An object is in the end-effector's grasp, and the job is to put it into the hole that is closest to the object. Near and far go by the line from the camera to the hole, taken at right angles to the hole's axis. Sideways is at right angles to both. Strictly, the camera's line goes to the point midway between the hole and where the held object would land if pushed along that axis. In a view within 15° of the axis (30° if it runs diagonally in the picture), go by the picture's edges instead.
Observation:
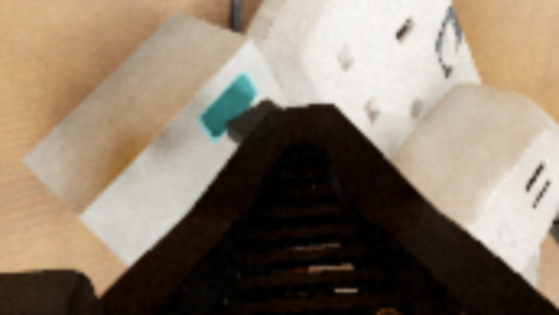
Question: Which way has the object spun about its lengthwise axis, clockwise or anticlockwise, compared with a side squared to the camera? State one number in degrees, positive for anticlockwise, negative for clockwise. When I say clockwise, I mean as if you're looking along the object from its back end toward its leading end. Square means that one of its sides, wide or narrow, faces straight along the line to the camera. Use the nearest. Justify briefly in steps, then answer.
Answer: Across its leading end, its midline runs from (226, 131) to (268, 105)
Square to the camera, that would run from (232, 140) to (262, 95)
So it's rolled about 32° clockwise
Answer: -32

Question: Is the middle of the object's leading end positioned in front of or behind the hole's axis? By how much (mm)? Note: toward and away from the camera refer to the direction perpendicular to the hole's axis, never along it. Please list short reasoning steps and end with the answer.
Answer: Leading end at (248, 117), hole at (229, 105)
Gap along the axis ≈ 4.9 mm
Pushed straight in, it lands at (234, 111)
Its miss has a component of 6.8 px away from the viewer
Scale that way ≈ 3.2 px/mm
Offset = 6.8 / 3.2 = 2.1 mm
Answer: 2.1 mm behind

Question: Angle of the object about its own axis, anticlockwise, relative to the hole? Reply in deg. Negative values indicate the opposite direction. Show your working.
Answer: Across its leading end, its midline runs from (226, 131) to (268, 105)
Matched to the hole, that would run from (228, 136) to (266, 99)
So it's rolled about 16° clockwise
Answer: -16
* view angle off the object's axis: 44 degrees
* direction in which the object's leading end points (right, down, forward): [-0.58, -0.27, 0.77]
